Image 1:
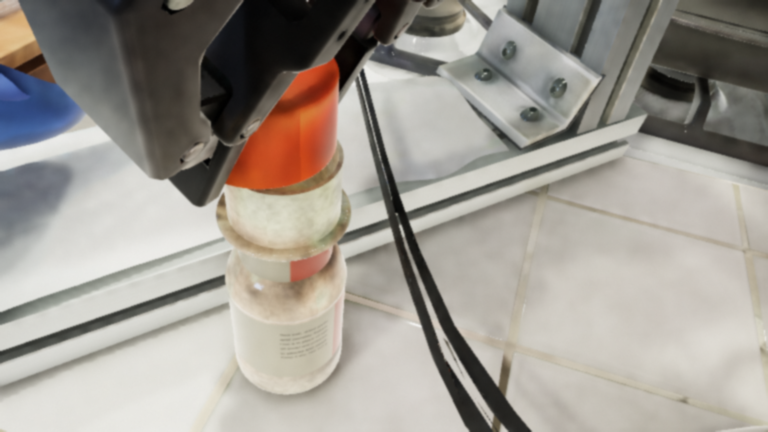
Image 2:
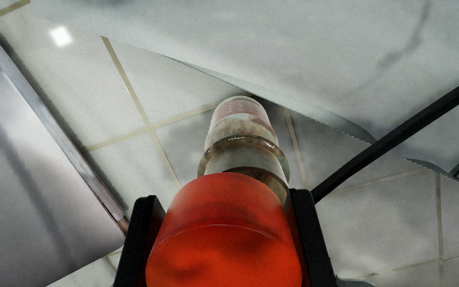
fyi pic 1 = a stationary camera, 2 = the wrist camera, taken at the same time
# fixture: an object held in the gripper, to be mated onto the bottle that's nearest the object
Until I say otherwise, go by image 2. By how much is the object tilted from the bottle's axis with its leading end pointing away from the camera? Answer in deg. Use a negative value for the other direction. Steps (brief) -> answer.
If it were straight, the object would be seen about 41° from end-on
It's seen about 40° from end-on
Its rear end leans 41 - 40 = 1° toward the camera, so its leading end points away from the camera
Answer: 1
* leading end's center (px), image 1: x=263, y=140
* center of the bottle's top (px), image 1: x=282, y=153
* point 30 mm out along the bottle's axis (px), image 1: x=280, y=69
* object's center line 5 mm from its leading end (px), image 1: x=262, y=127
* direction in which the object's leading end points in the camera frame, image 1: [-0.08, 0.71, 0.70]
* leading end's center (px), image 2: x=226, y=223
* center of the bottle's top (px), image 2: x=245, y=208
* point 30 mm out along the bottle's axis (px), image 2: x=250, y=275
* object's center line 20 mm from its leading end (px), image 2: x=223, y=271
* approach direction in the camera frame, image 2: [0.02, -0.39, 0.92]
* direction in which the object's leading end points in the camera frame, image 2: [0.02, -0.38, 0.92]
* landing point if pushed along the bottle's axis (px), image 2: x=226, y=207
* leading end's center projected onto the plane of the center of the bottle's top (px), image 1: x=264, y=164
